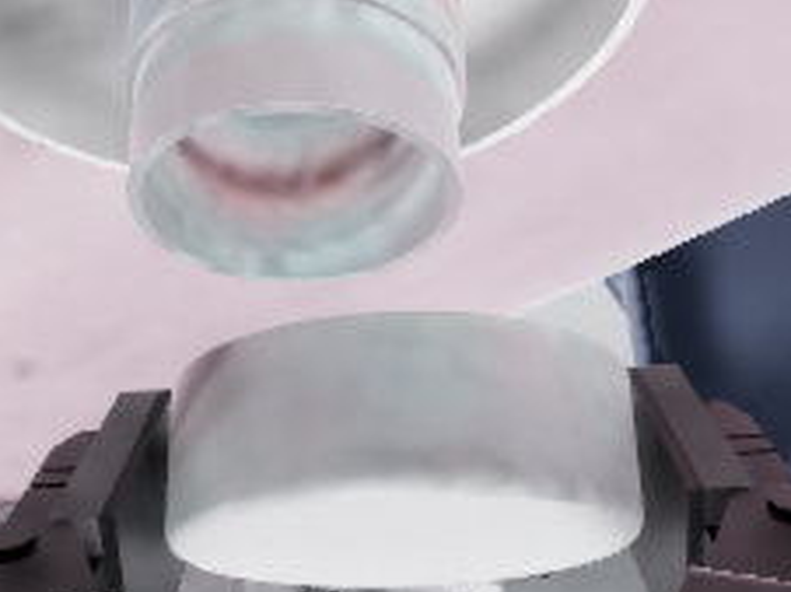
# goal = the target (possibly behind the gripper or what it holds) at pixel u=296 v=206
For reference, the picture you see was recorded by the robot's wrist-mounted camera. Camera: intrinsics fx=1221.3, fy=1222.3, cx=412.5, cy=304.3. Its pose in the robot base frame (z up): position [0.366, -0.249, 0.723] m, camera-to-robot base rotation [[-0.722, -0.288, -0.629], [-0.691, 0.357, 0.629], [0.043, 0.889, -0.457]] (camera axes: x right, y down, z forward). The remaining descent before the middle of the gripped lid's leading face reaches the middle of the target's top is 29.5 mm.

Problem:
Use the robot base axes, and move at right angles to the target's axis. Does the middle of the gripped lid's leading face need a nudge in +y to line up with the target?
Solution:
yes
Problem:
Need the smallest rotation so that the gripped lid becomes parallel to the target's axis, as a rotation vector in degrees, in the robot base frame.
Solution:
[4, 3, 0]
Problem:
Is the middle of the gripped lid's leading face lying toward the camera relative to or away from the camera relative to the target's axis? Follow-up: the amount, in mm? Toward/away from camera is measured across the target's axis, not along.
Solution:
3.3 mm toward
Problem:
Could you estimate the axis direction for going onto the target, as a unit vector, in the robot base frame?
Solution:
[0.00, 0.00, -1.00]
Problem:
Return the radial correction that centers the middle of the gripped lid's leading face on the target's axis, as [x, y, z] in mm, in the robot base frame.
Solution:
[7.5, 11.1, 0.0]
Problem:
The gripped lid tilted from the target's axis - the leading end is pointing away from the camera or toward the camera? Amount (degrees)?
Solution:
5 degrees toward
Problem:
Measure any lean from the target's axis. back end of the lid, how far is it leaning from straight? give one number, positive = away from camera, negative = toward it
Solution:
+5°
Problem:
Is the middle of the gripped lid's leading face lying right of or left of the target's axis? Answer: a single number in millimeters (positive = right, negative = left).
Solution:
+13.0
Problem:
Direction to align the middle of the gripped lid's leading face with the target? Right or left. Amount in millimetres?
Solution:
13.0 mm left
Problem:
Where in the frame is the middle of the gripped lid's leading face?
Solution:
(401, 394)
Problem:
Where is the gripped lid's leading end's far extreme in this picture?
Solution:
(394, 454)
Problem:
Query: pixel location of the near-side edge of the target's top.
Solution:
(288, 104)
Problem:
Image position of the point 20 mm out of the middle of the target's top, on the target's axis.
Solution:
(296, 338)
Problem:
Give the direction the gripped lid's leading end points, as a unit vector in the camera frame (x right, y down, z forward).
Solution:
[-0.03, -0.92, 0.38]
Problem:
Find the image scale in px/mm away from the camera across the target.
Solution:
3.9
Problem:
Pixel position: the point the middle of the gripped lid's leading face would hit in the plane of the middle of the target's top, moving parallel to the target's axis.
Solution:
(392, 191)
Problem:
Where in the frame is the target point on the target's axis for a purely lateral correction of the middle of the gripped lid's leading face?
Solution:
(296, 407)
